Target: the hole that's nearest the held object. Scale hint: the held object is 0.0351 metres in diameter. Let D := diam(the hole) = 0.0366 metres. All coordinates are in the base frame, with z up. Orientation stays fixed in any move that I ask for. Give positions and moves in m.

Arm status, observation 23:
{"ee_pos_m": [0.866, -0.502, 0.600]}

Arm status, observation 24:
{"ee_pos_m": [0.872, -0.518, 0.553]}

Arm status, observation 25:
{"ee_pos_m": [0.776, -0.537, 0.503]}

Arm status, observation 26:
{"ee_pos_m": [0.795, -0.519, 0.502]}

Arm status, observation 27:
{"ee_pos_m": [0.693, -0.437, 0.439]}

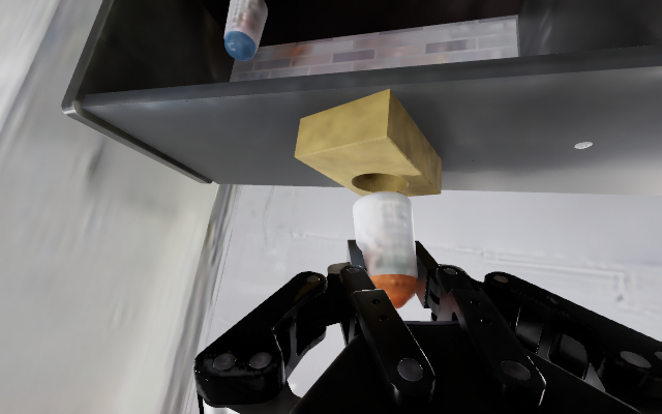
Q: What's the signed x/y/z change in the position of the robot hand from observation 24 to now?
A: [-0.179, 0.081, -0.114]
